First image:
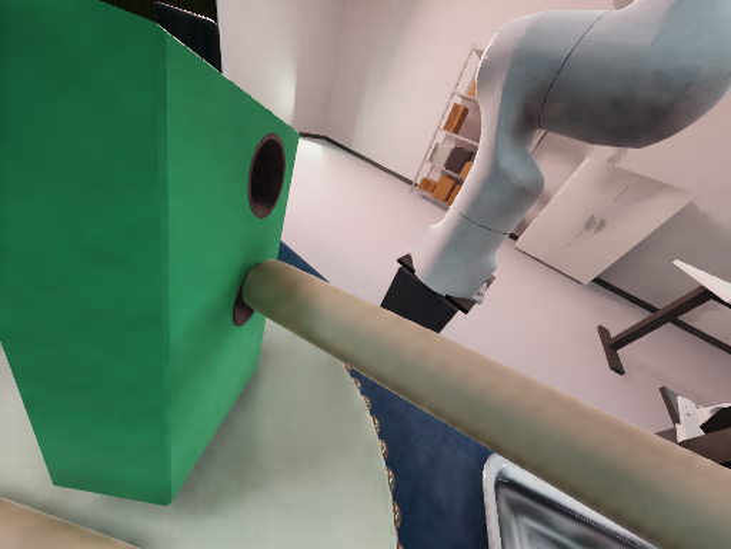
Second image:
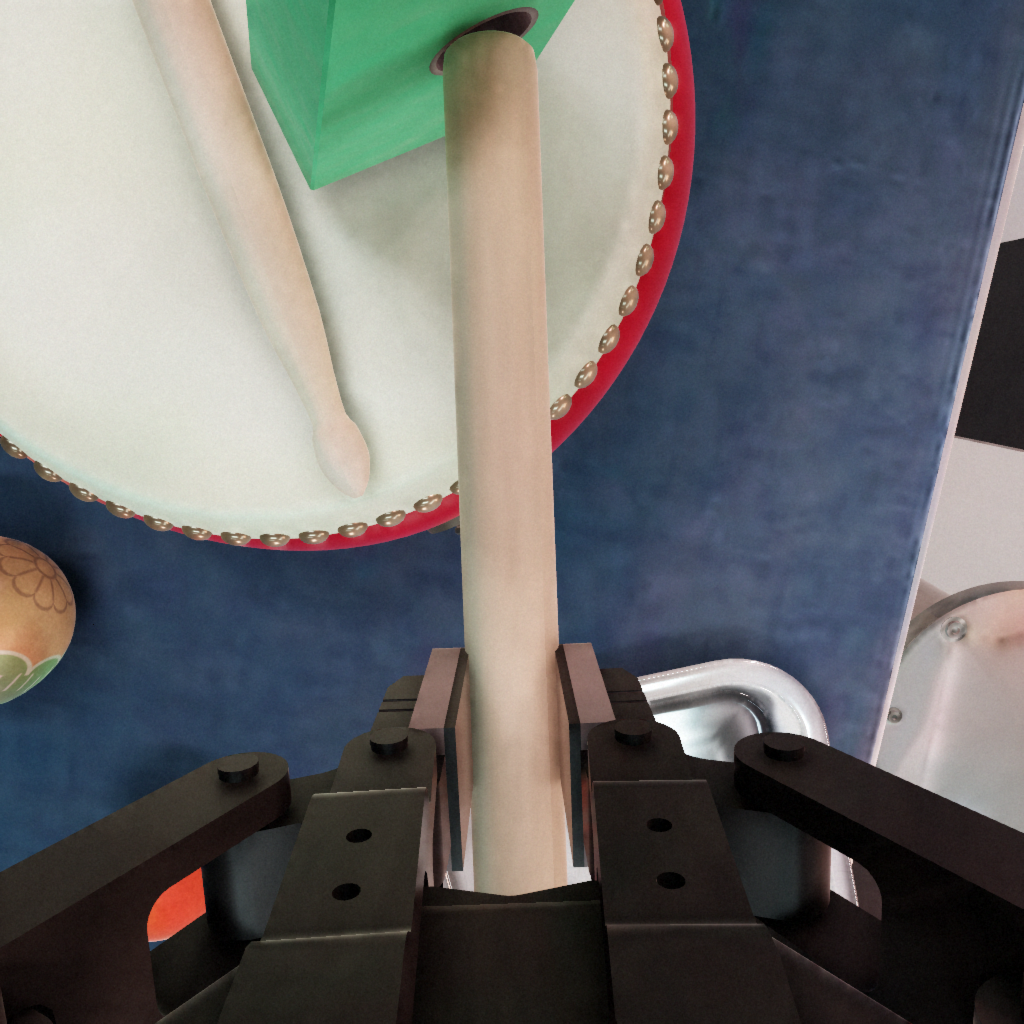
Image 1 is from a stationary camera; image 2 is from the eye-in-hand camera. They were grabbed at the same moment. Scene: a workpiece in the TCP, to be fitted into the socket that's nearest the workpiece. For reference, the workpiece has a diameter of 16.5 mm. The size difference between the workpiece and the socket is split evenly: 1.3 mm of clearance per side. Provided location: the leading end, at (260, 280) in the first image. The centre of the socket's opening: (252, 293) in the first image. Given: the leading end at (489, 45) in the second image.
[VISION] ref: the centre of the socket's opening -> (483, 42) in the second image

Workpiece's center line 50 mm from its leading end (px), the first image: (412, 360)
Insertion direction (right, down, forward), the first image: [-0.95, -0.30, -0.10]
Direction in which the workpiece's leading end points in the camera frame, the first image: [-0.87, -0.37, 0.32]
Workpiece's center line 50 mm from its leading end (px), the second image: (500, 332)
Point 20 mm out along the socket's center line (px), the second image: (529, 148)
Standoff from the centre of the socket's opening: 2.9 mm
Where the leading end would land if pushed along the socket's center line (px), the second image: (481, 29)
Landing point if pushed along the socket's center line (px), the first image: (251, 278)

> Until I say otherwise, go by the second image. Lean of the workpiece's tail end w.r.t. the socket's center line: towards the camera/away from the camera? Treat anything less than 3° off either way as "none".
Towards

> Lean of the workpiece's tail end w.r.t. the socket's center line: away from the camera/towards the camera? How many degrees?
Towards, 13°

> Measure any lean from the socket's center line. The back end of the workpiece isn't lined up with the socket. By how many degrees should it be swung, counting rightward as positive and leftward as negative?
+21°

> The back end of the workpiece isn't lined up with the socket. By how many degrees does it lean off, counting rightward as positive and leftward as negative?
-21°

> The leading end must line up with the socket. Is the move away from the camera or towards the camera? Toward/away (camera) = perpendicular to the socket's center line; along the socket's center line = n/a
Away
